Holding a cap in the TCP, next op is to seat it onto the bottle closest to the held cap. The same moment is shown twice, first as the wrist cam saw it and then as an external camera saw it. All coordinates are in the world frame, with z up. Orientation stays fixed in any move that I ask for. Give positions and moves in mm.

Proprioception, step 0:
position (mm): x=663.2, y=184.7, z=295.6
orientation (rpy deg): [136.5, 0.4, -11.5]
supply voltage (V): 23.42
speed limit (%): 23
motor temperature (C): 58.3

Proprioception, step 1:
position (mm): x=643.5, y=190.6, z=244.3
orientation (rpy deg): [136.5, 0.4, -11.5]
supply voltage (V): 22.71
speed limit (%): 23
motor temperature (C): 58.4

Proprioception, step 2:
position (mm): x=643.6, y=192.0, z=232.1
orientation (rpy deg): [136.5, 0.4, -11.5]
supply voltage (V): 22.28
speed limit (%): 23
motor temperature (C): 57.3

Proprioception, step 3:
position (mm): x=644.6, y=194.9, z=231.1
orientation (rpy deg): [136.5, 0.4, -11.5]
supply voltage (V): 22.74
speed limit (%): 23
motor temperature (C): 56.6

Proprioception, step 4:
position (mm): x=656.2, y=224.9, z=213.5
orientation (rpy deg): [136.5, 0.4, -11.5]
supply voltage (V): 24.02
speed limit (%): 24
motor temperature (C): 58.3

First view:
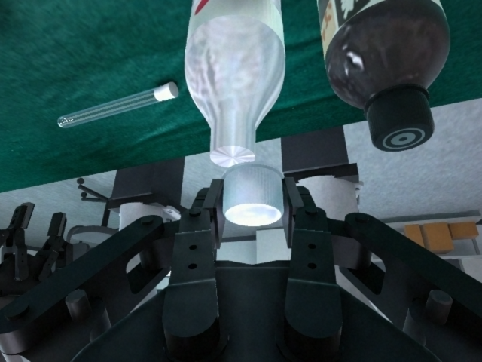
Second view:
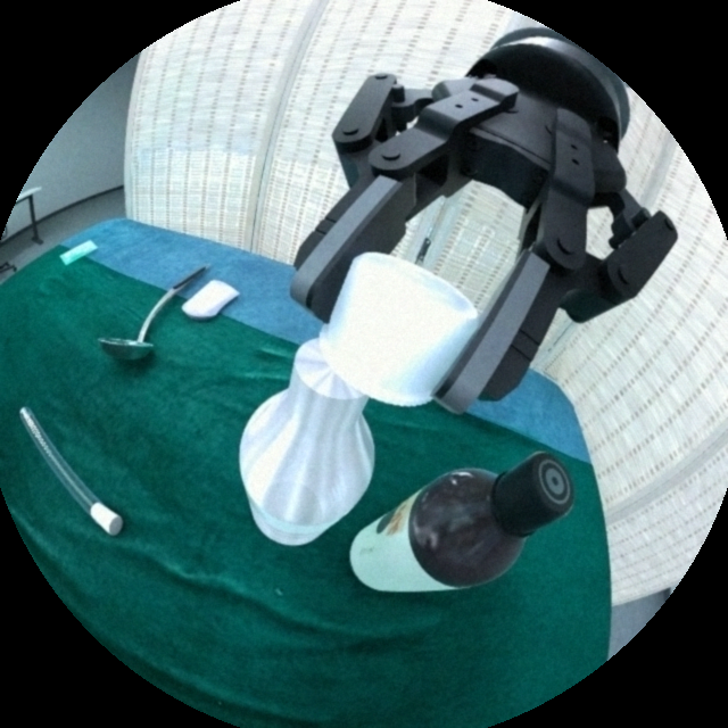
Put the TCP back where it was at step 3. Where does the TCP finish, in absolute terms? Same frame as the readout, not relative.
x=644.6, y=194.9, z=231.1
